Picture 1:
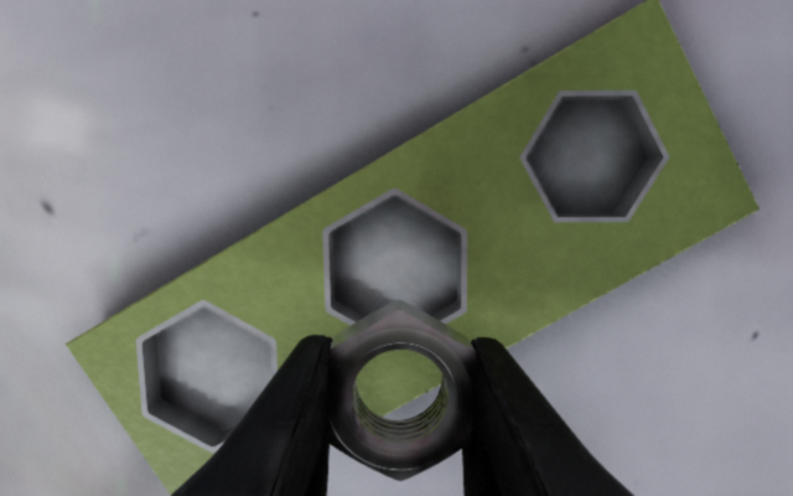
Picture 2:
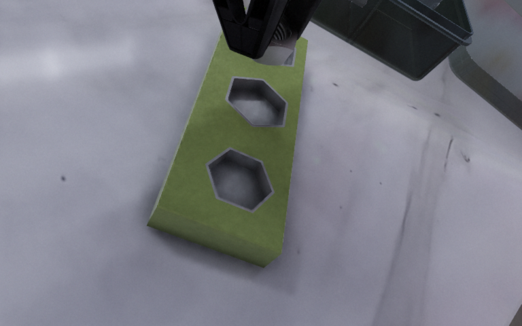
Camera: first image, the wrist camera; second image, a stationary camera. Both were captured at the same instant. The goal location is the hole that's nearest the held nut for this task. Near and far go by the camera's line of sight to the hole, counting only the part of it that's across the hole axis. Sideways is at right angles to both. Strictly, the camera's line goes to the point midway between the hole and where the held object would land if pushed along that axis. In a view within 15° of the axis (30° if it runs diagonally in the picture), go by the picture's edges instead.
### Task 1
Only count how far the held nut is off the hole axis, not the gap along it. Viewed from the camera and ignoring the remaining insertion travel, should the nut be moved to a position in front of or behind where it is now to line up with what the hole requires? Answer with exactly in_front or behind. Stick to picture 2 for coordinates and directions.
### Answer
in_front

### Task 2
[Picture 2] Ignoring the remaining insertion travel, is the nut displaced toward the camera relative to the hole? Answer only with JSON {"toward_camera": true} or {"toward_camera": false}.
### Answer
{"toward_camera": false}

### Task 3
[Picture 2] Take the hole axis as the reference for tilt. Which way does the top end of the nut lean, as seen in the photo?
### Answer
Right

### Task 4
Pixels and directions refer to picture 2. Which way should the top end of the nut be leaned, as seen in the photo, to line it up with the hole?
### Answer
Left

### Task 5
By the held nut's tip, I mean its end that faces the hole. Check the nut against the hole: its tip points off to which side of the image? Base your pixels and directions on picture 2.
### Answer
Left

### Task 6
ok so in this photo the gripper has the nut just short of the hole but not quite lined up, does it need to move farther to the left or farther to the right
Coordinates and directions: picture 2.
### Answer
farther to the right

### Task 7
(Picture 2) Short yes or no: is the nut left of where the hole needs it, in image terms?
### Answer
Yes

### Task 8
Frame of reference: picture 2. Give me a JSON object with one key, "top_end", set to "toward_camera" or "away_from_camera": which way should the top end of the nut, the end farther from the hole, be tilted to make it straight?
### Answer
{"top_end": "away_from_camera"}
